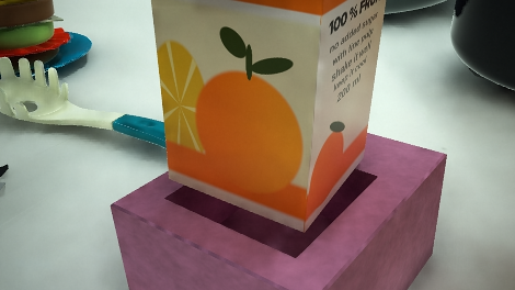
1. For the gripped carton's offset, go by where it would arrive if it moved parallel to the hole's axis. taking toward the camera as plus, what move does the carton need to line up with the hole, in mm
+5 mm
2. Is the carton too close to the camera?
No.
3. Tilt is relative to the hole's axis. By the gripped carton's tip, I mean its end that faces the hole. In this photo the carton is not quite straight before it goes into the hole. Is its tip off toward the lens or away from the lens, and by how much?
Away from the lens, 3°
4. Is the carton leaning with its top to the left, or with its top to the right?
Top to the right
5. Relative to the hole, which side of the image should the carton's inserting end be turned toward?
Right
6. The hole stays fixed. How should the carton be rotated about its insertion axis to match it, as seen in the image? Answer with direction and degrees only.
clockwise 7 degrees
